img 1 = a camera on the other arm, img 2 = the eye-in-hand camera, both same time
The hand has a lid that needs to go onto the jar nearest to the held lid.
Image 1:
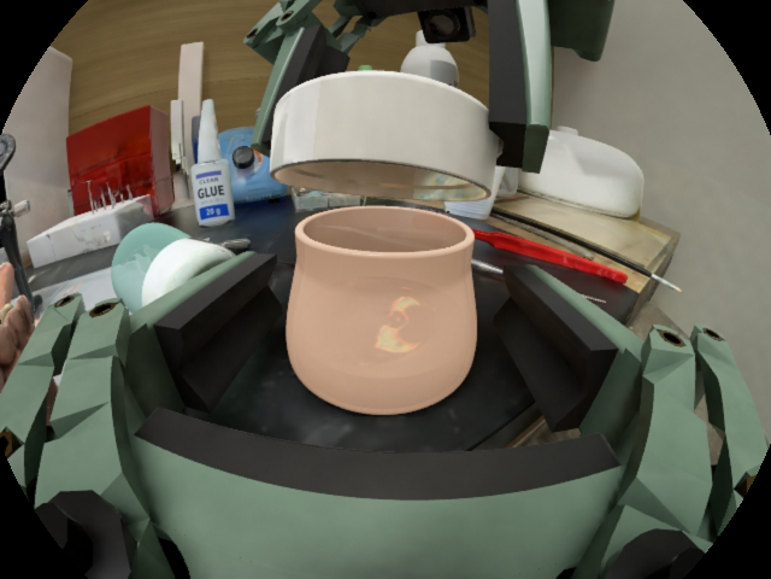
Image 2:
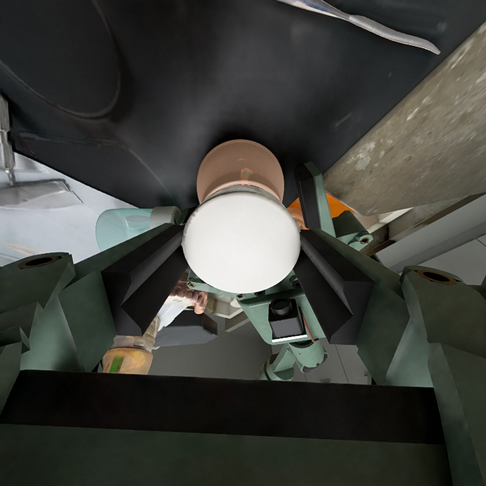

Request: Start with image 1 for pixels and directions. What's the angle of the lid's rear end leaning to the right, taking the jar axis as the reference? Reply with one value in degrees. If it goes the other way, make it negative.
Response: 4
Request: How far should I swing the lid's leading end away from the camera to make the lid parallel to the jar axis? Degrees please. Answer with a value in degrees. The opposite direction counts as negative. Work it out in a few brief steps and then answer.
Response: If it were straight, the lid would be seen about 82° from end-on
It's seen about 98° from end-on
Its rear end leans 98 - 82 = 16° further from the camera, so its leading end points nearer to the camera
Answer: 16
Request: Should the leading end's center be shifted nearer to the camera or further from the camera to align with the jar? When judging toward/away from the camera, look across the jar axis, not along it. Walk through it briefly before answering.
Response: Image 1: leading end at [380, 186], jar at [385, 223]
Image 2: leading end at [242, 234], jar at [242, 219]
Let g be the gap along the axis, d the offset away from image 1's camera, and s the offset to the right in image 1
s ≈ -1.6 mm
In image 1 it looks 9.5 mm out along the axis: 0.97 g + 0.26 d = 9.5
In image 2 it looks 9.0 mm out along the axis: 0.62 g - 0.73 d - 0.29 s = 9.0
Solving: g = 10.5 mm, d = -2.7 mm
Answer: further
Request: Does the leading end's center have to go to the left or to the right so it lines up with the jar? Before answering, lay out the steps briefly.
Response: Leading end at [380, 186], jar at [385, 223]
Gap along the axis ≈ 10.6 mm
Pushed straight on, it lands at [379, 225]
Its miss has a component of 5.8 px to the left
Scale that way ≈ 3.66 px/mm
Offset = 5.8 / 3.66 = 1.6 mm
Answer: right
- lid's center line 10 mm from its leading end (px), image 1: [384, 150]
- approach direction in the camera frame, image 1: [-0.03, 0.88, 0.47]
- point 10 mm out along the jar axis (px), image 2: [242, 230]
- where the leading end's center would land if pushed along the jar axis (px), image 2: [241, 222]
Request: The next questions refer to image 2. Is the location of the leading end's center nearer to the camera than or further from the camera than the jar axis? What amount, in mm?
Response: 3.0 mm further
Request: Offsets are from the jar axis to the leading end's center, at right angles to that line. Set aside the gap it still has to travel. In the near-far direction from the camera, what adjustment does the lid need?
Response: Move it nearer the camera.
